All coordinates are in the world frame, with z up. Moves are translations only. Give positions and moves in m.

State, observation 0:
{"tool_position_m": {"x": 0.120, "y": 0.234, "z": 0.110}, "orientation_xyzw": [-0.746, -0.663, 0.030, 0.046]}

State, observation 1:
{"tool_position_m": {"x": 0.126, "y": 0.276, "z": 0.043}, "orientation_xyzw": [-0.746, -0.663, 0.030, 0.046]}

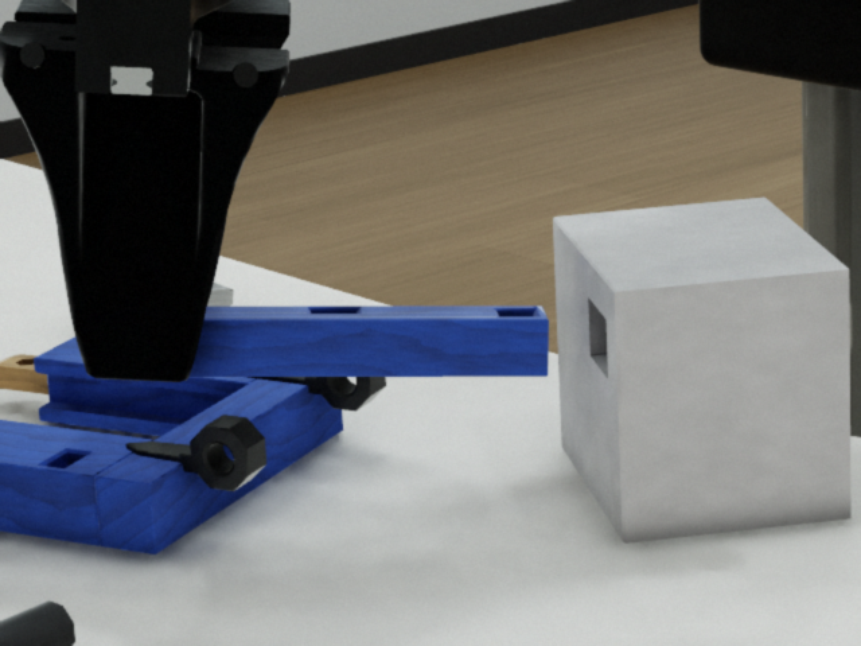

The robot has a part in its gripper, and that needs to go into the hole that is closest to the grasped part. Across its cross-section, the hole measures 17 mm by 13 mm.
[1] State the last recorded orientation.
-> [-0.746, -0.663, 0.030, 0.046]
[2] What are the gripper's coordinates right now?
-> {"x": 0.126, "y": 0.276, "z": 0.043}
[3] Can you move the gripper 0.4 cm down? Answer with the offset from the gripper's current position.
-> {"x": 0.000, "y": 0.000, "z": -0.004}
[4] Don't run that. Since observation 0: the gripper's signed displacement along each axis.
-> {"x": 0.006, "y": 0.042, "z": -0.067}
